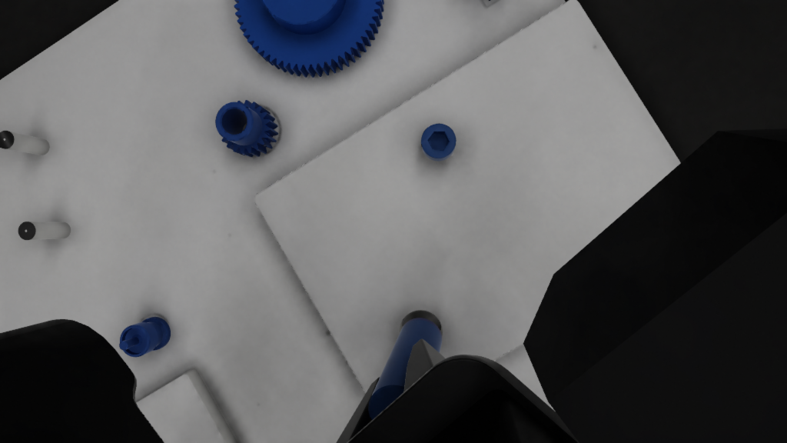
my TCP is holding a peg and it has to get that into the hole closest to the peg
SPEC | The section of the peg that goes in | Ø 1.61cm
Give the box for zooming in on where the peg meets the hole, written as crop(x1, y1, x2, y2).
crop(330, 280, 480, 430)
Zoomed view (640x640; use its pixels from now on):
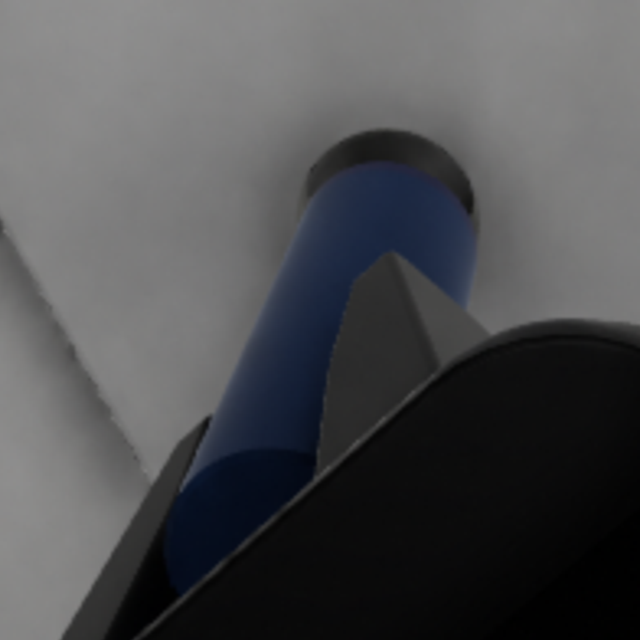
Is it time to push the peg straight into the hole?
Not yet. Tilt the peg's back end 7° to the right and 10° toward the top of the picture, pivoting on its leading end. Then slide it straight in.
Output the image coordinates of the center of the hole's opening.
(387,220)
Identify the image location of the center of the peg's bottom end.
(388,244)
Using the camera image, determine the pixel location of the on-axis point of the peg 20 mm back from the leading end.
(352,350)
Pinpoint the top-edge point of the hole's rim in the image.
(387,129)
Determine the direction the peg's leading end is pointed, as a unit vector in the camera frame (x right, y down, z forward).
[0.20, -0.17, 0.96]
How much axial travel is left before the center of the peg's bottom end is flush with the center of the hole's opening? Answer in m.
Hard to tell when looking along the axis: roughly 0.000 to 0.019 m. A look from the side would help.
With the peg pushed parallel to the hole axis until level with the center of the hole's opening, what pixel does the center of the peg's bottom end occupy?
(390,224)
